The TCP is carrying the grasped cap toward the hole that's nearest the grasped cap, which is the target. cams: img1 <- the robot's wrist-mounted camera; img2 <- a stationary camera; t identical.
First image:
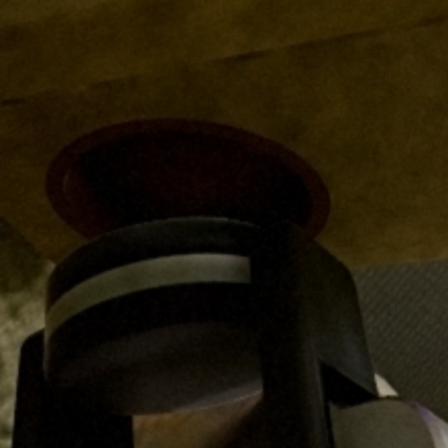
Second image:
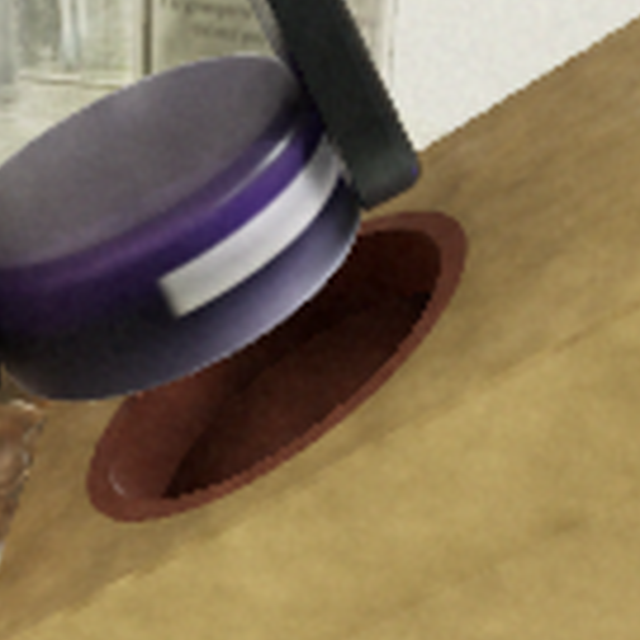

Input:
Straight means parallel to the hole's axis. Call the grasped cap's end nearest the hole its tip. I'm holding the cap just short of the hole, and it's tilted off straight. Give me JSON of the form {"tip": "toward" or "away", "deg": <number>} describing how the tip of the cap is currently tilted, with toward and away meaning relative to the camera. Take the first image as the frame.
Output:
{"tip": "away", "deg": 2}
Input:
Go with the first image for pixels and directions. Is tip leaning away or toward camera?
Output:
away
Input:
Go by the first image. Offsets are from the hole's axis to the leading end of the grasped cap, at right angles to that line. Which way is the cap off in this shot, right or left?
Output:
It's off to the left.
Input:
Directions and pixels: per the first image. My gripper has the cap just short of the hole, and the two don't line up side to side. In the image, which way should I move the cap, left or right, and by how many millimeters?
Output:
Right, 0.9 mm
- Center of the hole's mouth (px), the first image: (187, 205)
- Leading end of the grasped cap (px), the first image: (173, 280)
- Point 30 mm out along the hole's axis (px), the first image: (167, 384)
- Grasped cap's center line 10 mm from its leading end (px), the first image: (179, 341)
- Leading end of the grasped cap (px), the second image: (180, 281)
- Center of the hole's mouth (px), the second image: (268, 360)
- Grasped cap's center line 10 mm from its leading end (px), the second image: (137, 199)
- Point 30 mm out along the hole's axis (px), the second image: (94, 134)
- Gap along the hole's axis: 12.9 mm
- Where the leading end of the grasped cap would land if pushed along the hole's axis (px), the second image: (253, 375)
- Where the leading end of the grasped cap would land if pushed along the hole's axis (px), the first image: (181, 210)
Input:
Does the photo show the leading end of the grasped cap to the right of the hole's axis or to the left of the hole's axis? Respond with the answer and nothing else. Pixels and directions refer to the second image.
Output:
Left
